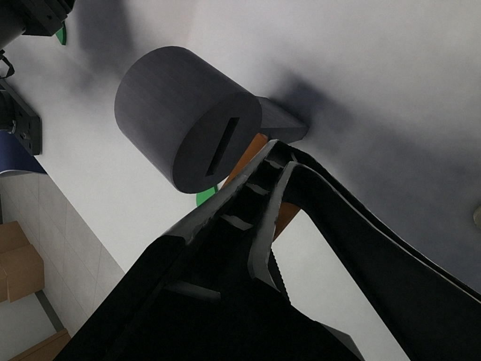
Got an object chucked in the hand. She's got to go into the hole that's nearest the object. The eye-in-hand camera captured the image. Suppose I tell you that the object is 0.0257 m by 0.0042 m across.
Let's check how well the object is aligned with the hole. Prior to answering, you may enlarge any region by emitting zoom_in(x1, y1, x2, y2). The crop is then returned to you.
zoom_in(140, 60, 330, 250)
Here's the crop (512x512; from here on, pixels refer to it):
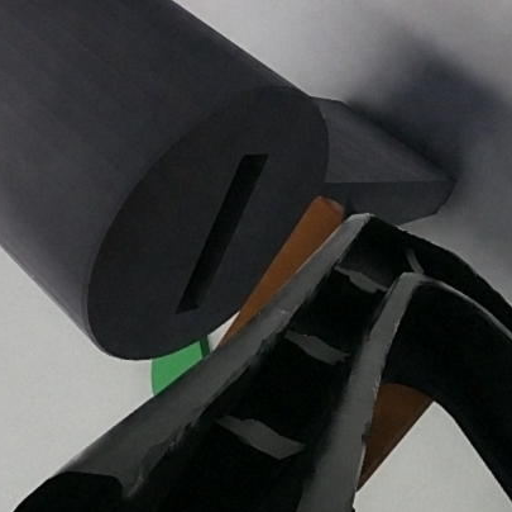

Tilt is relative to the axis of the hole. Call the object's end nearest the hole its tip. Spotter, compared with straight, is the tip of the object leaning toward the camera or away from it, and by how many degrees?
Away from the camera, 4°

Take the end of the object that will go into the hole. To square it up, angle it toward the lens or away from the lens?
Toward the lens

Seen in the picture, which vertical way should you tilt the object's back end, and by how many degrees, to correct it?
Up, 3°

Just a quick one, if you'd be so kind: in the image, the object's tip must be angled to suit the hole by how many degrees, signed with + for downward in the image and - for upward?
+3°

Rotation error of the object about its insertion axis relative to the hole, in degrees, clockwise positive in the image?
+11

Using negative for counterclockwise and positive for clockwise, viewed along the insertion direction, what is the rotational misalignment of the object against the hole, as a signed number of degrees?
+11°

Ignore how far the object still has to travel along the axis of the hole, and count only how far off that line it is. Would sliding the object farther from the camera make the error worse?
No

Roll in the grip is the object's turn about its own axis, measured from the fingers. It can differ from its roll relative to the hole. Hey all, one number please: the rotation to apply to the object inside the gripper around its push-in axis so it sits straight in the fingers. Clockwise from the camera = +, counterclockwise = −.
-12°

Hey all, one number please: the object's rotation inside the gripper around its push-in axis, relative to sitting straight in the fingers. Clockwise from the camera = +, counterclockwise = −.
12°
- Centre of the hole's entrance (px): x=219, y=237
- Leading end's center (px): x=269, y=279
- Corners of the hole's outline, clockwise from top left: x=243, y=154, x=269, y=153, x=200, y=307, x=174, y=314
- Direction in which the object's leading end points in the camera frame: [-0.64, -0.64, 0.43]
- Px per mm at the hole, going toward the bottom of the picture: 7.0
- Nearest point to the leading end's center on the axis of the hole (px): x=284, y=293
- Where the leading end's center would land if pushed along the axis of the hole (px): x=201, y=221
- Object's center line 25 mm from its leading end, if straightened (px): x=419, y=408
